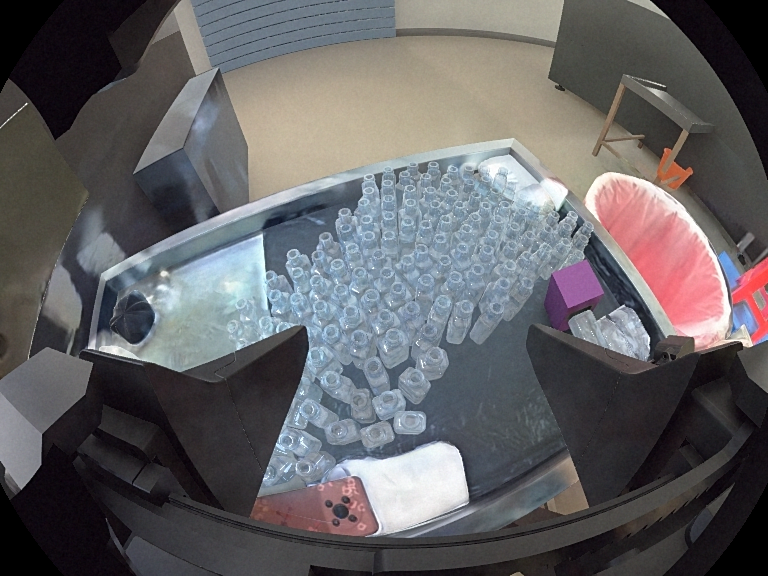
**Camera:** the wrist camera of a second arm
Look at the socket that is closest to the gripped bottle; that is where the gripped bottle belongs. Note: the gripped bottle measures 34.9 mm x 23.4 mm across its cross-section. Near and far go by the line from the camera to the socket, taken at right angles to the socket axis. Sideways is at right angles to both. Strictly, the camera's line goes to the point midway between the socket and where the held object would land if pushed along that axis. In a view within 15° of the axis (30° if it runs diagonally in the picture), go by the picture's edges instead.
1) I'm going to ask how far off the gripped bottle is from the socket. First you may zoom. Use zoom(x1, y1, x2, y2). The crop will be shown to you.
zoom(520, 260, 620, 360)
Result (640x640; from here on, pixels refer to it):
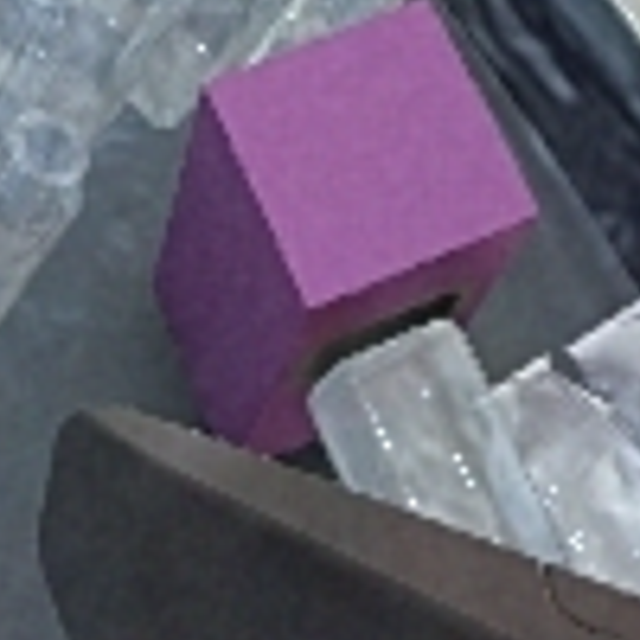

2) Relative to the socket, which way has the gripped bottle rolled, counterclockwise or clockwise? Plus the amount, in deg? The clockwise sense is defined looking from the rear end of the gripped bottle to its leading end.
13 degrees clockwise

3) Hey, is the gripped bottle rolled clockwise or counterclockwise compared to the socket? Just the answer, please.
Clockwise

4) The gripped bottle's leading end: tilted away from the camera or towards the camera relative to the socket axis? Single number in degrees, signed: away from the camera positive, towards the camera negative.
-3

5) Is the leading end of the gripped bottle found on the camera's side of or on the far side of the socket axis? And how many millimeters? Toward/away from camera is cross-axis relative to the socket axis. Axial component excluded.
Can't tell exactly from this view: probably between 15.0 mm to the camera's side and 8.0 mm to the far side. I'd look again from closer, or from another side.

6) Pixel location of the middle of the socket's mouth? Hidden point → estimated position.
[382, 336]

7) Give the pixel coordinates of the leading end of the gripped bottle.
[378, 356]

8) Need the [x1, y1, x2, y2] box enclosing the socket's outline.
[304, 292, 460, 379]

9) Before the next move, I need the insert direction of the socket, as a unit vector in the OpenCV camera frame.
[-0.16, -0.84, 0.51]

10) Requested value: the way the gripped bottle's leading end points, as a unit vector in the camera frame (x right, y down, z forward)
[-0.23, -0.84, 0.50]

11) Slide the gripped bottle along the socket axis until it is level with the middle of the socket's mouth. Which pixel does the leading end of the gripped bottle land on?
[372, 343]

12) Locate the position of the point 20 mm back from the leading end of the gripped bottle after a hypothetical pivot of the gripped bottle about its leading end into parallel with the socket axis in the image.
[414, 442]
